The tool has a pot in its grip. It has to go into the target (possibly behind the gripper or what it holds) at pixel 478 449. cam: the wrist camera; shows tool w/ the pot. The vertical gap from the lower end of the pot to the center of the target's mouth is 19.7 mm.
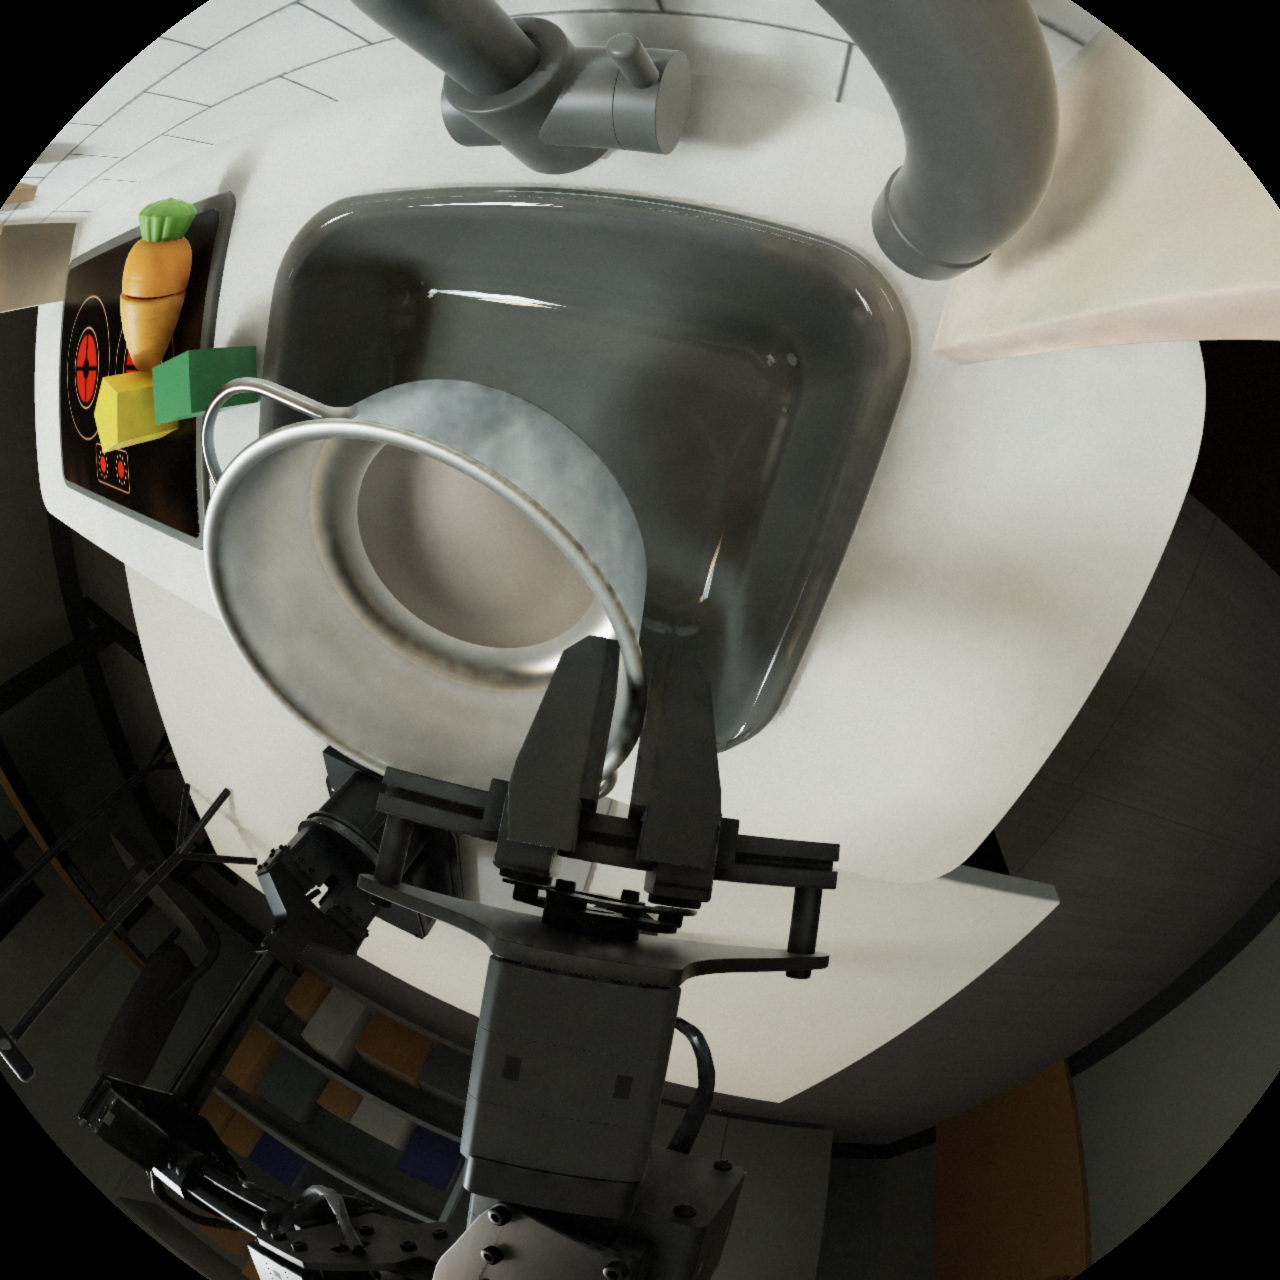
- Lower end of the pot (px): x=470, y=547
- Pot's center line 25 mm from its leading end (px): x=436, y=597
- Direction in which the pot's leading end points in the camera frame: [0.14, -0.67, 0.73]
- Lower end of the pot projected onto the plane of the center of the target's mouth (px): x=500, y=531
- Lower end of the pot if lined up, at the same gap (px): x=445, y=457
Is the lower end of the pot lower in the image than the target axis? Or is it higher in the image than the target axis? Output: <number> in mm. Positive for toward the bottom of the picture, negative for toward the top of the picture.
28.7
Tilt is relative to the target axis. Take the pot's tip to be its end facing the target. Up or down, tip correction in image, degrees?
Down 17°
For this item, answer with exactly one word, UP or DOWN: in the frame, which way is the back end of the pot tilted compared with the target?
DOWN
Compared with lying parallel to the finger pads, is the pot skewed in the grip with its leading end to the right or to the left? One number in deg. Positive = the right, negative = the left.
1
